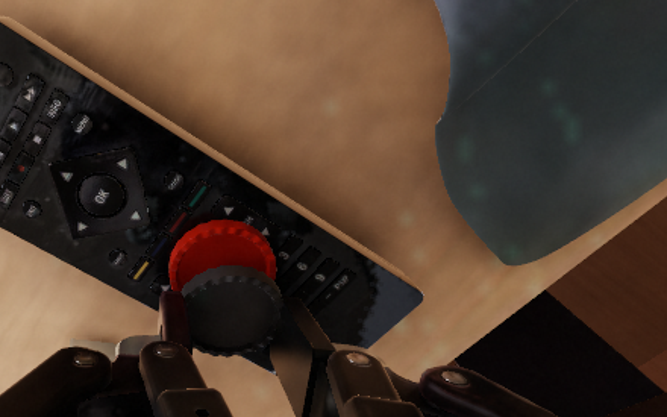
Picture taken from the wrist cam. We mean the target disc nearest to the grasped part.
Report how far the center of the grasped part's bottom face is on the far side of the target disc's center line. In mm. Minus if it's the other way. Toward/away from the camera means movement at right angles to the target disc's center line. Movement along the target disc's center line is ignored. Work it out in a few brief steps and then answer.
Leading end at [227, 306], target disc at [222, 275]
Gap along the axis ≈ 3.9 mm
Pushed straight on, it lands at [226, 299]
Its miss has a component of 24.0 px away from the camera
Scale that way ≈ 2.62 px/mm
Offset = 24.0 / 2.62 = 9.2 mm
=> 9.2
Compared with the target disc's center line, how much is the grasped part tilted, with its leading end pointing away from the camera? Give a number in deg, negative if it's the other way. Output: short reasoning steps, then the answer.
If it were straight, the grasped part would be seen about 36° from end-on
It's seen about 41° from end-on
Its rear end leans 41 - 36 = 5° away from the camera, so its leading end points toward the camera
=> -5
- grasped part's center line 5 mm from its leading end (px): [229, 316]
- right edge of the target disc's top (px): [276, 263]
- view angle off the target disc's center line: 33°
